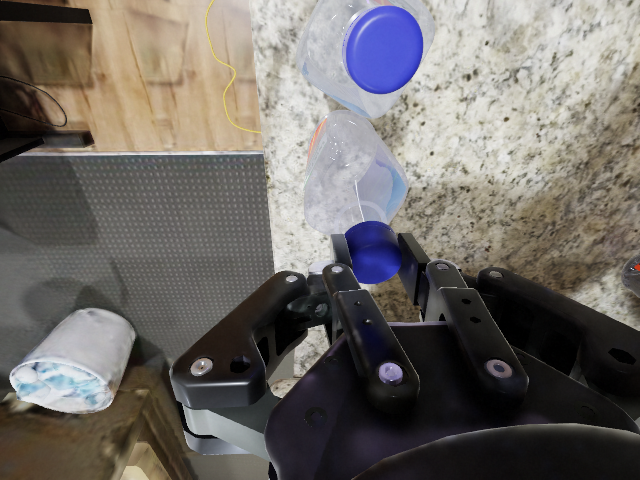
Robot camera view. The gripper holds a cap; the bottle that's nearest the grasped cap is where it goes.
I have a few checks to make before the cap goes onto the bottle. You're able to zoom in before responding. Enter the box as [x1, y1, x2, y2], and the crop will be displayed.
[320, 180, 420, 280]
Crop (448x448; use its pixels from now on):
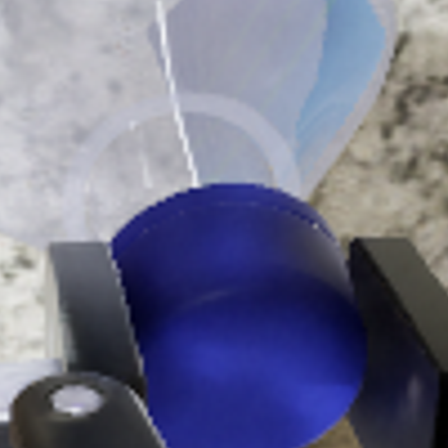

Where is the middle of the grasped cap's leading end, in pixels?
(217, 283)

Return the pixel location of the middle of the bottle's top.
(194, 260)

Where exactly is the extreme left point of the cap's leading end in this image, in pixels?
(93, 312)

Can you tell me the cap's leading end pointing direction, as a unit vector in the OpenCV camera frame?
[-0.03, -0.63, 0.78]

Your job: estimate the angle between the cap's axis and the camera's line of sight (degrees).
41

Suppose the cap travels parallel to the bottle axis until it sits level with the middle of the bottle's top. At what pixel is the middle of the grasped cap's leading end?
(209, 256)

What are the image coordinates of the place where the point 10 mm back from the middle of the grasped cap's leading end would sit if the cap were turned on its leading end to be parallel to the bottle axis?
(229, 332)

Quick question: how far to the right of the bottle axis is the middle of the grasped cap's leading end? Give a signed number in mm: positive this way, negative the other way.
2.1

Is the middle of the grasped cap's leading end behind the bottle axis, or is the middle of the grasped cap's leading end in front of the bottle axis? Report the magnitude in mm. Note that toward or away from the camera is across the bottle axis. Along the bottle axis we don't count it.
0.1 mm in front

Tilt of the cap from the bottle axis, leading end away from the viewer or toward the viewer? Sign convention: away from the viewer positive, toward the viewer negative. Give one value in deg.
-5

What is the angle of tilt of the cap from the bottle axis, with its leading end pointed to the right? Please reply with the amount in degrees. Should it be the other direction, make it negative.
1
